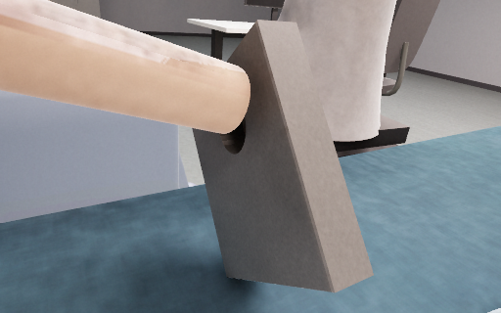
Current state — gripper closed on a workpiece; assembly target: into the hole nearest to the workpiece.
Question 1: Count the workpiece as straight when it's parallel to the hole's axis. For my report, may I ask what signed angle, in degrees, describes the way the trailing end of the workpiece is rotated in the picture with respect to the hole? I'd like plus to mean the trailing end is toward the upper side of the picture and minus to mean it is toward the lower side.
+16°

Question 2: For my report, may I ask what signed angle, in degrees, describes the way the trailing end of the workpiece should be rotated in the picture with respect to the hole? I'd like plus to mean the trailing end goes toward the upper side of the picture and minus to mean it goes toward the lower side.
-16°

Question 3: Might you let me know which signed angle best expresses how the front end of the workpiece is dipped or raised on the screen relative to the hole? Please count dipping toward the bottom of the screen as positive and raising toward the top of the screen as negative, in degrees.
+16°

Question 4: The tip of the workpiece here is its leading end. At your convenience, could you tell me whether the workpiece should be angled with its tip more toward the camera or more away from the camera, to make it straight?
Toward

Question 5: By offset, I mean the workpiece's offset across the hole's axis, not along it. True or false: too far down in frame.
False

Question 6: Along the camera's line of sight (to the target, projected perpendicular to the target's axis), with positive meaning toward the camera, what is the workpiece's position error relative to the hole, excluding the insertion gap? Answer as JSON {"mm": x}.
{"mm": 17.4}
